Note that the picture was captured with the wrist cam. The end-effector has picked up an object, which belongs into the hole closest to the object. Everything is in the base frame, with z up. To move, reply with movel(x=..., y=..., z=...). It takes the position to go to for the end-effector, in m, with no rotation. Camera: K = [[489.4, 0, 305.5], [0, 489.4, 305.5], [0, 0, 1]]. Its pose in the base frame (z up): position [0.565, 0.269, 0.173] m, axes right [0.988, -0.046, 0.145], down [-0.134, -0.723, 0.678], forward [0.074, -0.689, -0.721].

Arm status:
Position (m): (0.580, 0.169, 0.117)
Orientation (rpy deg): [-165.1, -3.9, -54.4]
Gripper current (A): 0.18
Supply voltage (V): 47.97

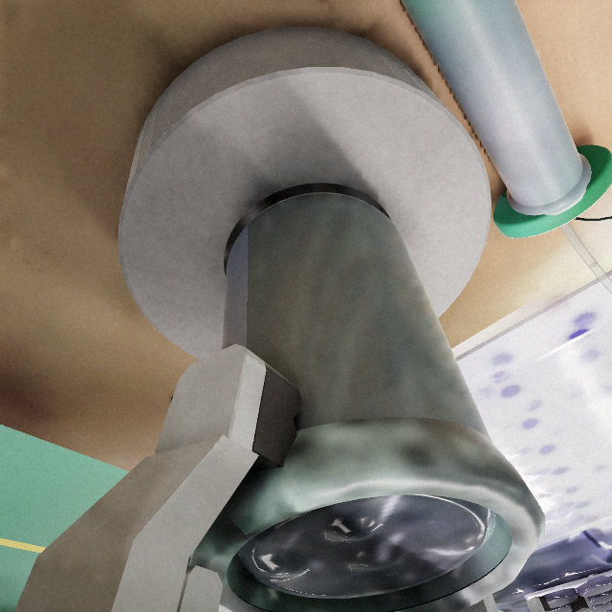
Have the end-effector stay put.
movel(x=0.580, y=0.169, z=0.117)
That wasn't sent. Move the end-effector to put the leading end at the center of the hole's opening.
movel(x=0.579, y=0.168, z=0.111)
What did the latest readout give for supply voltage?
47.97 V
